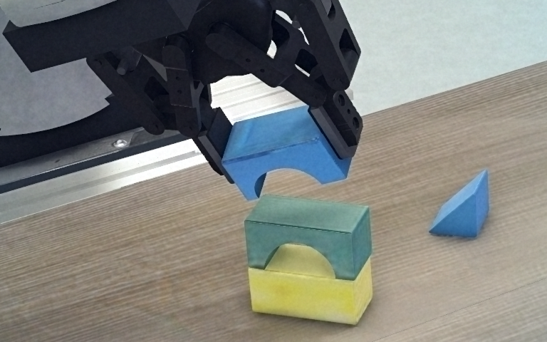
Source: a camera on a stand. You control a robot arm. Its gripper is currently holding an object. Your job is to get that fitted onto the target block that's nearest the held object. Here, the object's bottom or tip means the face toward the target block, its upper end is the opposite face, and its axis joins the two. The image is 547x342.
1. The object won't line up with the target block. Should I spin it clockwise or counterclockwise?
Spin it 1.6° clockwise.
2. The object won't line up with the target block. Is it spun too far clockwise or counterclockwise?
It's spun 1.6° too far counterclockwise.
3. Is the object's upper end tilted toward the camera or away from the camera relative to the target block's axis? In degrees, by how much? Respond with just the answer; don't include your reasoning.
toward, 10.2°
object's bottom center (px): [302, 169]
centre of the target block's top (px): [306, 212]
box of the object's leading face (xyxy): [247, 137, 358, 201]
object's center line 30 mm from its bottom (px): [274, 131]
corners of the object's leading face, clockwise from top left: [260, 159], [358, 137], [346, 179], [247, 201]
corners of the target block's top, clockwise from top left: [262, 192], [369, 204], [352, 233], [243, 220]
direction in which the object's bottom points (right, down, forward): [0.49, 0.66, 0.57]
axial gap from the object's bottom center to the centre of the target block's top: 2.68 cm
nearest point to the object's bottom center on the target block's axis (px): [303, 169]
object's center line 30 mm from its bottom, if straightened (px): [298, 119]
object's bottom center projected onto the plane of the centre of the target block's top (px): [306, 213]
